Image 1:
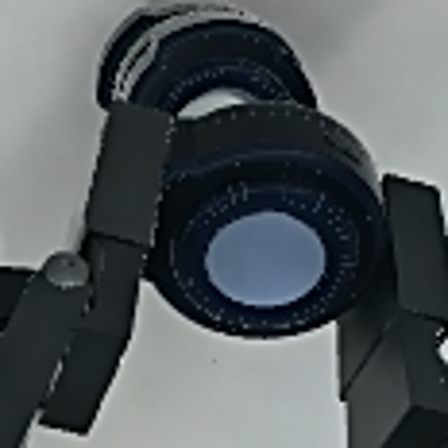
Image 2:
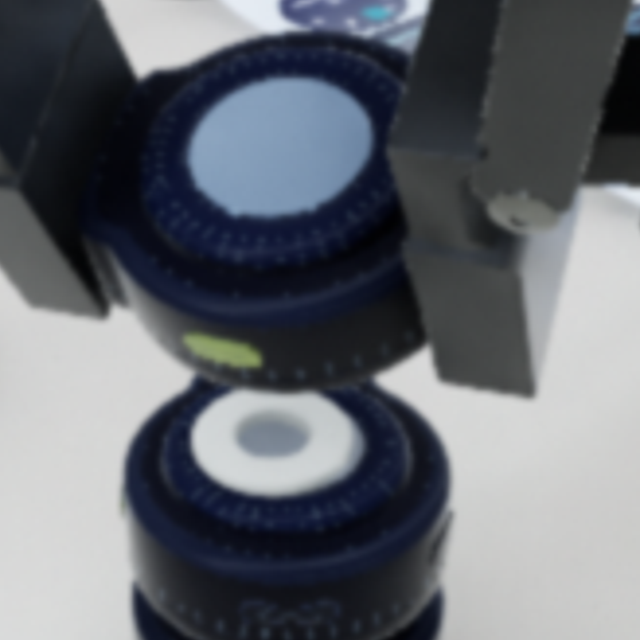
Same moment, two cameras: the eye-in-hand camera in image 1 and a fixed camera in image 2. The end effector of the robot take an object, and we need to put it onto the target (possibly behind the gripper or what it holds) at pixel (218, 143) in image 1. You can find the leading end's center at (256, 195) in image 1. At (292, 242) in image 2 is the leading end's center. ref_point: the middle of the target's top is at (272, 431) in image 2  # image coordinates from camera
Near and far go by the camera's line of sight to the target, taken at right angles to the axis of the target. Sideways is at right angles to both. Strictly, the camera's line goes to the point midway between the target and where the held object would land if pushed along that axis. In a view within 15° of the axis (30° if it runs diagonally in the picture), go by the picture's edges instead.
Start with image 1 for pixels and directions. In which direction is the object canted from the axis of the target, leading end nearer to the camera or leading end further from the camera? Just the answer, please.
nearer
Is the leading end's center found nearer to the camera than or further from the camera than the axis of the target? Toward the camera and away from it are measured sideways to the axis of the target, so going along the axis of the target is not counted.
further
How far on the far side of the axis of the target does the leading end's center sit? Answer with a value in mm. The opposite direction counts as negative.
2.1
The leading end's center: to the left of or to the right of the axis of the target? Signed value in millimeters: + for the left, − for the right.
-1.2
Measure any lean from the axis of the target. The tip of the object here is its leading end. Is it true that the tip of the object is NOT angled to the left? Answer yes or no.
yes
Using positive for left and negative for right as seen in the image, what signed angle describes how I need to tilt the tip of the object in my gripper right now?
16°
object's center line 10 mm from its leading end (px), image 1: (257, 247)
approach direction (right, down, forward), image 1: [-0.18, -0.14, 0.97]
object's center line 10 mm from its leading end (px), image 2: (271, 162)
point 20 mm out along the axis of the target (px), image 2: (268, 238)
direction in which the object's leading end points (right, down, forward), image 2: [0.22, 0.62, 0.75]
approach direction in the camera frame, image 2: [0.06, 0.85, 0.52]
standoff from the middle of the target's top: 20.4 mm
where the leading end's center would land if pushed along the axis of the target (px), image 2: (294, 441)
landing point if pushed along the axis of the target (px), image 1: (232, 152)
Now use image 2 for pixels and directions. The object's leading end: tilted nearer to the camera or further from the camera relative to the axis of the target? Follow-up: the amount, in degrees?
further, 19°
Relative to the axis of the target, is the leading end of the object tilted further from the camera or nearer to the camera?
further
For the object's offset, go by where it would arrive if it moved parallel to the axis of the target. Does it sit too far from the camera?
No.
